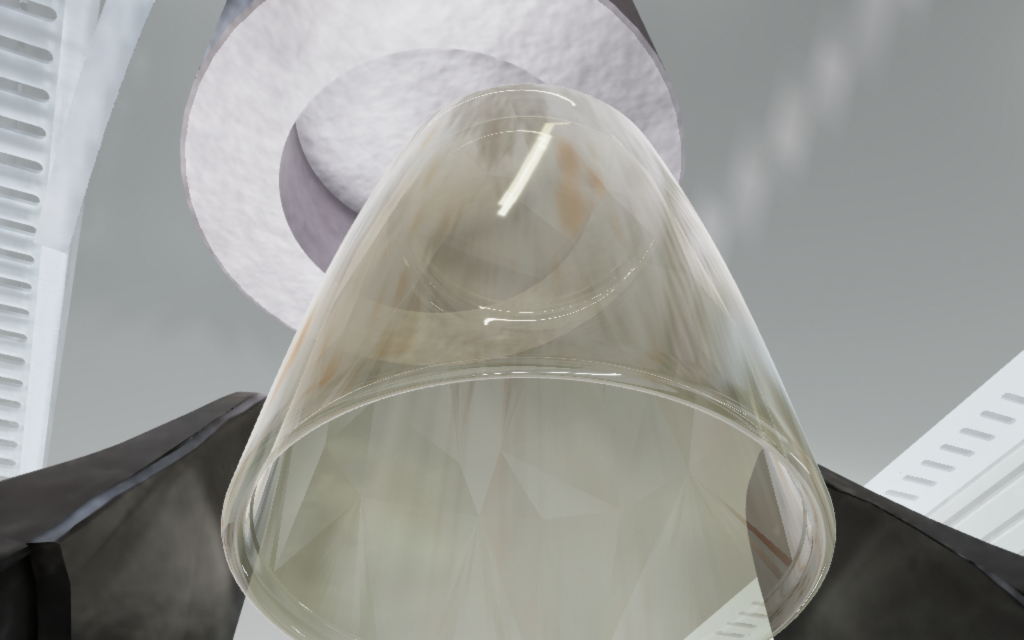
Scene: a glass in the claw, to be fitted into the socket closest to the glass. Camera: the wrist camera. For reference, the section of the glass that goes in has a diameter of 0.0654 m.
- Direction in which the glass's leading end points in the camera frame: [0.01, -0.67, 0.74]
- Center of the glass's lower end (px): (527, 211)
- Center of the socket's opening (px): (440, 197)
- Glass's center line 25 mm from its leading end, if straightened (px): (541, 296)
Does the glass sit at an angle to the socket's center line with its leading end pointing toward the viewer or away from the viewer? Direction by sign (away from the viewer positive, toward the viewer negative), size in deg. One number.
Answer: 1
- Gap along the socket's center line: 0.0236 m
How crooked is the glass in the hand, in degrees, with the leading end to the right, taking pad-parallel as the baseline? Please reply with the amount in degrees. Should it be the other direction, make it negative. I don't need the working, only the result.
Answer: 0
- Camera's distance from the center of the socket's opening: 18.8 cm
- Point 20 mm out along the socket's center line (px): (442, 253)
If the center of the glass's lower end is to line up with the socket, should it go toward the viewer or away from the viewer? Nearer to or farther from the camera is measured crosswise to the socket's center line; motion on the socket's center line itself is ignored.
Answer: Away
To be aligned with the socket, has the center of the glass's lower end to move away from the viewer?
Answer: Yes
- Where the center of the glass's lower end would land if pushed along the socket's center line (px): (516, 146)
